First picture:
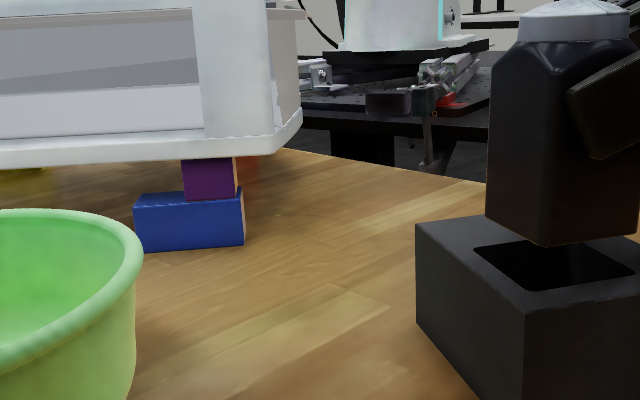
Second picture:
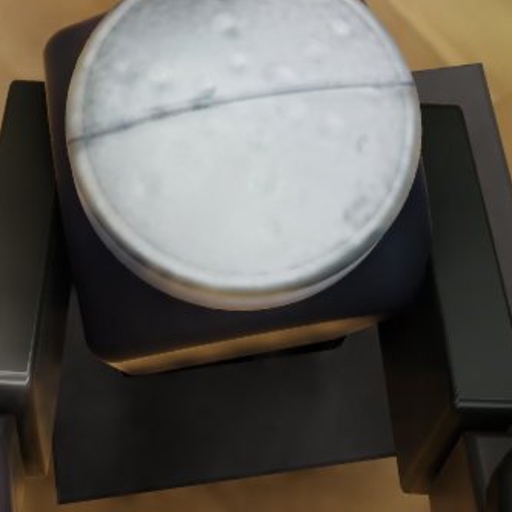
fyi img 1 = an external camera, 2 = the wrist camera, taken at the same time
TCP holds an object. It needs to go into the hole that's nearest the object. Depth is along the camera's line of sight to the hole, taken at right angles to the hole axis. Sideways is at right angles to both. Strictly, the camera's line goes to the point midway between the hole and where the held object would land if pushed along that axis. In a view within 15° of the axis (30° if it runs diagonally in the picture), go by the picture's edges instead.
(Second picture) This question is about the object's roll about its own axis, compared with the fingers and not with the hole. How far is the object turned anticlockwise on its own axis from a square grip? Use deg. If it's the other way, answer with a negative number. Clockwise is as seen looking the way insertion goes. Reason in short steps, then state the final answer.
Across its leading end, its midline runs from (102, 263) to (324, 223)
Square in the fingers, that would run from (101, 238) to (327, 248)
So it's rolled about 13° anticlockwise
=> 13

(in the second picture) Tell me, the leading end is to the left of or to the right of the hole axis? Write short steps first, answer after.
Leading end at (214, 243), hole at (214, 247)
Gap along the axis ≈ 12.7 mm
Pushed straight in, it lands at (211, 257)
Its miss has a component of 3.5 px to the left
Scale that way ≈ 5.87 px/mm
Offset = 3.5 / 5.87 = 0.6 mm
=> Left

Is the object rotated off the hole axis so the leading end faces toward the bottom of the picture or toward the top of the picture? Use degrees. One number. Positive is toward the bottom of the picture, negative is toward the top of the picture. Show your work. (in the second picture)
Leading end at (214, 243)
50 mm back along its center line: (243, 164)
If it were straight, that would be at (234, 155)
The difference has a component of 9.0 px toward the bottom of the picture
At about 9.28 px/mm, that's 9.0 / 9.28 = 1.0 mm
Its top leans asin(1.0 / 50) = 1° that way, so its leading end points toward the top of the picture
=> -1

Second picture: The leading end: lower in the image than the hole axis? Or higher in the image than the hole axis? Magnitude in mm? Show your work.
Leading end at (214, 243), hole at (214, 247)
Gap along the axis ≈ 12.7 mm
Pushed straight in, it lands at (211, 257)
Its miss has a component of 9.2 px toward the bottom of the picture
Scale that way ≈ 5.83 px/mm
Offset = 9.2 / 5.83 = 1.6 mm
=> Lower, 1.6 mm

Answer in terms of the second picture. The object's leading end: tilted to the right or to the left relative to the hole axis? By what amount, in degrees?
Left, 1°

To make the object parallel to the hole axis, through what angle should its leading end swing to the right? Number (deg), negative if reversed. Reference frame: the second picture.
1

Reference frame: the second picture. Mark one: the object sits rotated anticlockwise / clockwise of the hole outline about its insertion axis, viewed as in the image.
anticlockwise

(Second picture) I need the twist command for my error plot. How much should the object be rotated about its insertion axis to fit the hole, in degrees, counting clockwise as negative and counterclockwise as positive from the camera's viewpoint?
-3°
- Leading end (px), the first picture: (556, 224)
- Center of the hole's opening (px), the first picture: (549, 260)
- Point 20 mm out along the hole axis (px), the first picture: (552, 203)
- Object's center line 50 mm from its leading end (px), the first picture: (566, 70)
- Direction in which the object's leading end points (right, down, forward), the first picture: [0.04, 0.96, 0.27]
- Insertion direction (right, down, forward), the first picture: [0.06, 0.95, 0.29]
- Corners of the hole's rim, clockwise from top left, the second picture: (87, 154), (308, 125), (349, 347), (113, 380)
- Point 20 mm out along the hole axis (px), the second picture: (220, 223)
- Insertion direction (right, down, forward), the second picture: [0.00, 0.29, 0.96]
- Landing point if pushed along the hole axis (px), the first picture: (554, 260)

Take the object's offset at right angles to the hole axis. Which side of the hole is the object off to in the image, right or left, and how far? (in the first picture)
Right, 1.7 mm
